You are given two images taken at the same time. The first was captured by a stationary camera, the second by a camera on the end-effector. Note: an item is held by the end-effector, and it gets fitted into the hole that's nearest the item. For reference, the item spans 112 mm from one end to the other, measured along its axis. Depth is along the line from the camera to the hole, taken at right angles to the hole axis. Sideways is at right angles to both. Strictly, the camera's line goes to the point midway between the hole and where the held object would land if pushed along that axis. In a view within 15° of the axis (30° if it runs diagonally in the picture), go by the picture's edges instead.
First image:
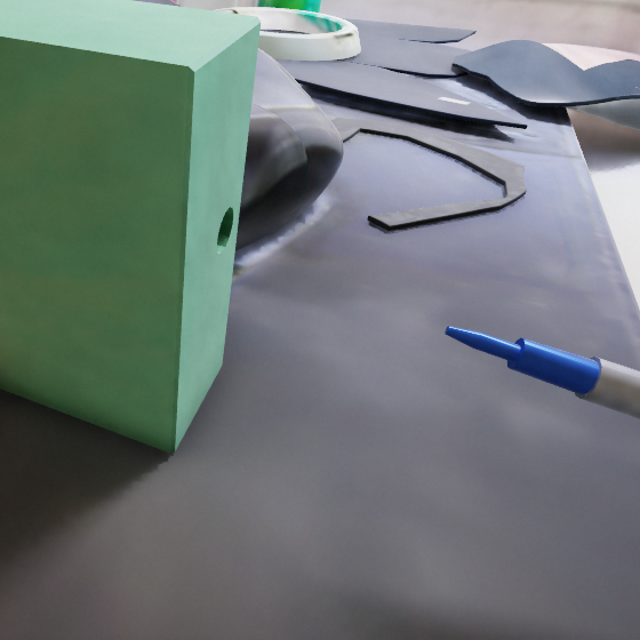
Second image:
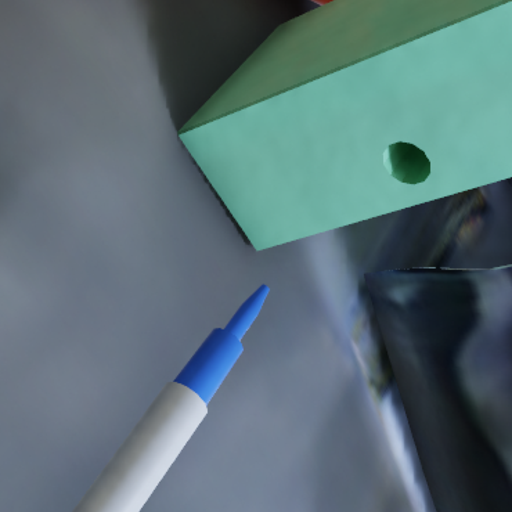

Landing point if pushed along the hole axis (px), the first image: (212, 267)
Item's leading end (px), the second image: (265, 287)
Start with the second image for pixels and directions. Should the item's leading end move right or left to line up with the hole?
Right
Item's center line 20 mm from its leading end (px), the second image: (175, 413)
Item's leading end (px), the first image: (446, 330)
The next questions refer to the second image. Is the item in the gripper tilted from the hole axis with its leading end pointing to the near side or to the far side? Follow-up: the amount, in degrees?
Near side, 9 deg
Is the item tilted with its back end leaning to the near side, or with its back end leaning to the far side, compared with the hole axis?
Far side
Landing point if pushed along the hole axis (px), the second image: (368, 142)
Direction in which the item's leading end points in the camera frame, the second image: [0.49, -0.62, 0.62]
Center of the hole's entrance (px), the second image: (406, 163)
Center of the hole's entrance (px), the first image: (225, 230)
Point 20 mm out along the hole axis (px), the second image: (352, 246)
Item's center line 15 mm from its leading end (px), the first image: (563, 369)
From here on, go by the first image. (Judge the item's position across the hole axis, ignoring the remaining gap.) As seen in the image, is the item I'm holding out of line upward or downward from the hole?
downward
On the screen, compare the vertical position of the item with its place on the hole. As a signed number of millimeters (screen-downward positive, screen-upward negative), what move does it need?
-5.9 mm
